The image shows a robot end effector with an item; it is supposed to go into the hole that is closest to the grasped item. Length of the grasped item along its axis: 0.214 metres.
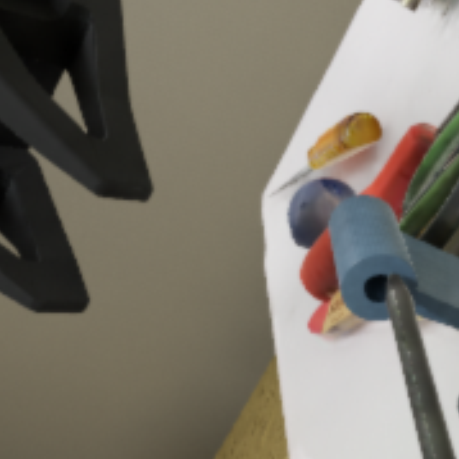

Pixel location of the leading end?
[393, 278]
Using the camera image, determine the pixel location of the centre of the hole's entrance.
[379, 288]
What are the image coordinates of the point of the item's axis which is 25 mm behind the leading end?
[407, 325]
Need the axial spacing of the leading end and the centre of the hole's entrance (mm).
0.4
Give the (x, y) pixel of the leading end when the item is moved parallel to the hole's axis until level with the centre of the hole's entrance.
[393, 277]
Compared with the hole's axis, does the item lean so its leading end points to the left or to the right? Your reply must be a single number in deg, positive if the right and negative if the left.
0
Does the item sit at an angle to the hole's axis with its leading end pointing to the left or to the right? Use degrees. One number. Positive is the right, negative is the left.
0
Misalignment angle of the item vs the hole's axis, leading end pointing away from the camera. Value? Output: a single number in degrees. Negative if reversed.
+1
